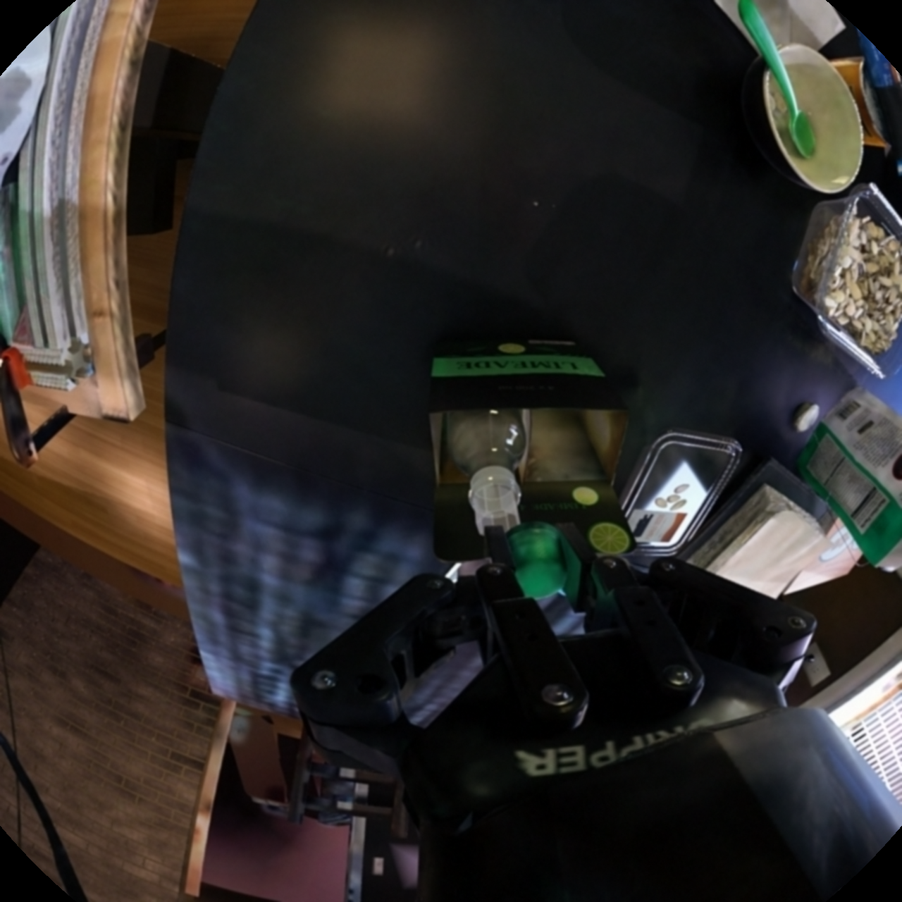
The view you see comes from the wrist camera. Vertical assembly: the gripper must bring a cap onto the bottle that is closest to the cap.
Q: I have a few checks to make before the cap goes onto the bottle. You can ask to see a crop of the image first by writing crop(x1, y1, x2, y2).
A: crop(440, 410, 610, 580)
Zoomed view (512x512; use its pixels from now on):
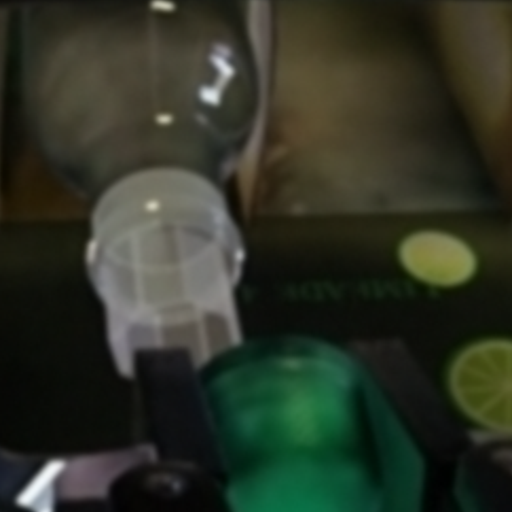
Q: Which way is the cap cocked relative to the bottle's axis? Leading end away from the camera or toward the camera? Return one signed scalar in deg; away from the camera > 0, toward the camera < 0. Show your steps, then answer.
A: Leading end at [270, 399]
10 mm back along its center line: [280, 455]
If it were straight, that would be at [281, 455]
The difference has a component of 0.5 px toward the camera
At about 4.59 px/mm, that's 0.5 / 4.59 = 0.1 mm
Its rear end leans asin(0.1 / 10) = 1° that way, so its leading end points away from the camera
Answer: 1
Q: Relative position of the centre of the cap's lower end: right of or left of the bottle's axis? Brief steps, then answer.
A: Leading end at [270, 399], bottle at [177, 344]
Gap along the axis ≈ 20.3 mm
Pushed straight on, it lands at [250, 298]
Its miss has a component of 79.6 px right
Scale that way ≈ 6.57 px/mm
Offset = 79.6 / 6.57 = 12.1 mm
Answer: right
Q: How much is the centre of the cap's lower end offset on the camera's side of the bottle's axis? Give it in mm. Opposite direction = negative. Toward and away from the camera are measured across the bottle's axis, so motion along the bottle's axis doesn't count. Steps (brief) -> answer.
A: Leading end at [270, 399], bottle at [177, 344]
Gap along the axis ≈ 20.3 mm
Pushed straight on, it lands at [250, 298]
Its miss has a component of 33.3 px toward the camera
Scale that way ≈ 4.6 px/mm
Offset = 33.3 / 4.6 = 7.2 mm
Answer: 7.2
